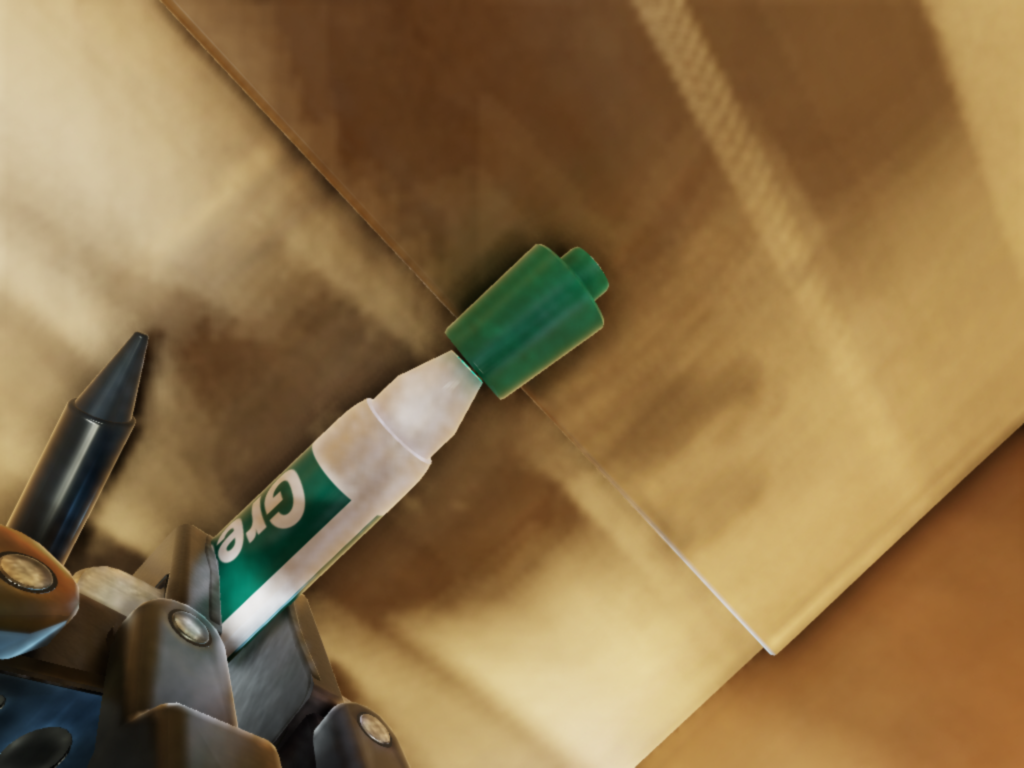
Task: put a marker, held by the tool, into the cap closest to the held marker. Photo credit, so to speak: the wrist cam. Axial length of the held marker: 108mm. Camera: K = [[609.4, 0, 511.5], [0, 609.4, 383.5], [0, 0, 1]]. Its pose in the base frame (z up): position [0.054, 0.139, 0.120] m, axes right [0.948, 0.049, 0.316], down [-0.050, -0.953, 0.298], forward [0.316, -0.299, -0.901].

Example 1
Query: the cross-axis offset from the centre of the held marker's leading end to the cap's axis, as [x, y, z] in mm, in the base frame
[0.8, -0.8, -1.2]
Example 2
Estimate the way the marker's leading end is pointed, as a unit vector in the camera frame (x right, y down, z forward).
[0.72, -0.69, 0.00]
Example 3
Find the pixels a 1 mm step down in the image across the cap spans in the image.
5.6
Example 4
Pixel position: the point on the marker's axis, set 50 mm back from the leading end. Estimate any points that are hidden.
(263, 560)
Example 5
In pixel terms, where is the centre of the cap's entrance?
(472, 366)
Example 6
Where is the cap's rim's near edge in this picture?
(472, 366)
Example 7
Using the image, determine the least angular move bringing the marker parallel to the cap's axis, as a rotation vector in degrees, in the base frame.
[1, -1, -4]
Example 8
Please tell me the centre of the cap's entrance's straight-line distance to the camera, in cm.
11.0 cm
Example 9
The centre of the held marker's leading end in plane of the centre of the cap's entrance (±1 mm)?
Yes
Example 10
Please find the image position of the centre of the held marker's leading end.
(467, 366)
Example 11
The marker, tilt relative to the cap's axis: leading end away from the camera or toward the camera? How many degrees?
0°
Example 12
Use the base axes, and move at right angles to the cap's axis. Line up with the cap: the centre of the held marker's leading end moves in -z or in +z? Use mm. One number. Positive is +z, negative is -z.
-1.2
